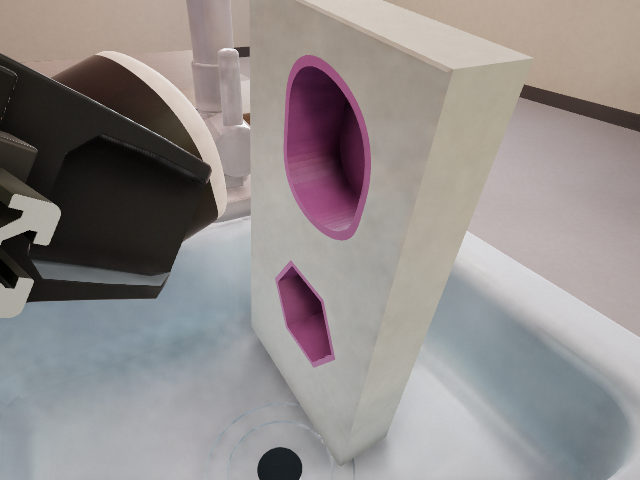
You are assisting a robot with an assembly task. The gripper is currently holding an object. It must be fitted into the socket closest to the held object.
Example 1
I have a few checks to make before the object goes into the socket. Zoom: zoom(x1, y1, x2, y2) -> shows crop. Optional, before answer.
zoom(80, 0, 460, 380)
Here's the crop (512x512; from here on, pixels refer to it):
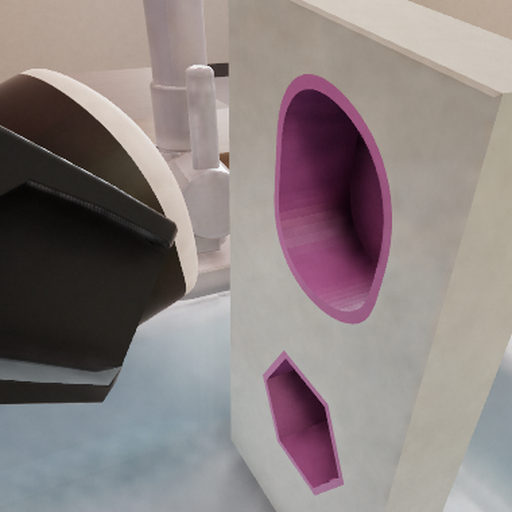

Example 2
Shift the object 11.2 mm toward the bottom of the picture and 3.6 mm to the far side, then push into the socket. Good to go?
No. Swing the object's rear end 22° toward the top of the picture and 11° to the far side, pivoting on its leading end. Then make that move, and push it straight in.
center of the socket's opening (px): (322, 205)
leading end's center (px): (133, 178)
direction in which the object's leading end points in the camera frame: [0.61, -0.62, 0.49]
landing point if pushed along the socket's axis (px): (321, 147)
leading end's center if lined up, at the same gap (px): (145, 244)
